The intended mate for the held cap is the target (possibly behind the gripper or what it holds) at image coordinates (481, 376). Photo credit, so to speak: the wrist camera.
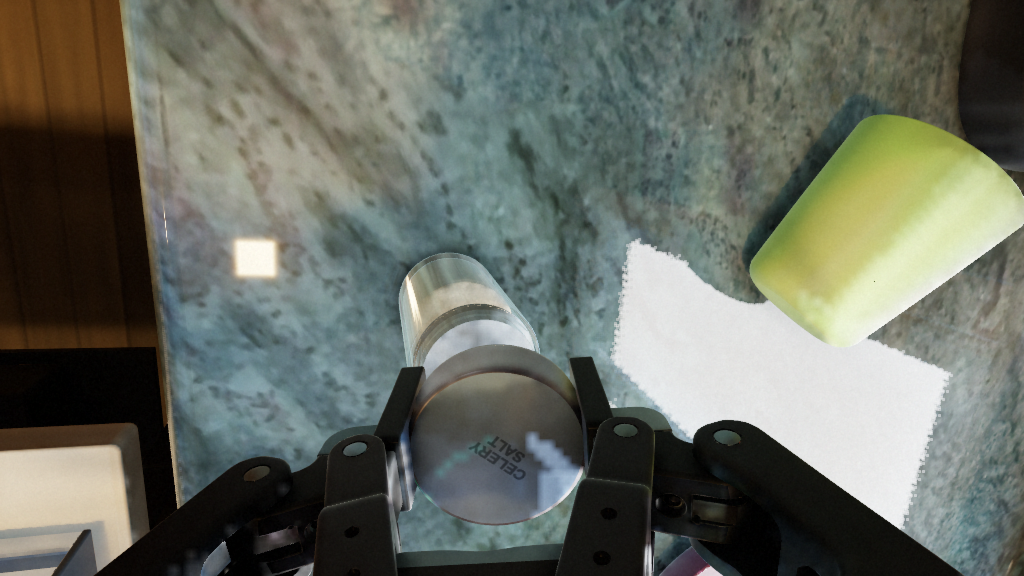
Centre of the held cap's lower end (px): (497, 421)
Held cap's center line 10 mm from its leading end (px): (496, 441)
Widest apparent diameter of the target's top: 129 px
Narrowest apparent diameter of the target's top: 113 px
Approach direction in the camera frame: [-0.24, -0.28, 0.93]
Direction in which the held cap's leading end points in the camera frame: [-0.01, -0.28, 0.96]
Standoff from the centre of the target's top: 25 mm
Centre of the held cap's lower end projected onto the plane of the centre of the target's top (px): (480, 381)
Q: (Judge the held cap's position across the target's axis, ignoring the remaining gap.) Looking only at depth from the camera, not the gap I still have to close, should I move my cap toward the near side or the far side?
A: Toward the near side.
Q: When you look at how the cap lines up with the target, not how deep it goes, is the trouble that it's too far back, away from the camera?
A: Yes
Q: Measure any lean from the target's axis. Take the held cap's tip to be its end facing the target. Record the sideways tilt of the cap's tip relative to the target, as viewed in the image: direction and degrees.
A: Right, 12°
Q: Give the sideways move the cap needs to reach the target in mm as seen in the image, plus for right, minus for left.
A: +1 mm
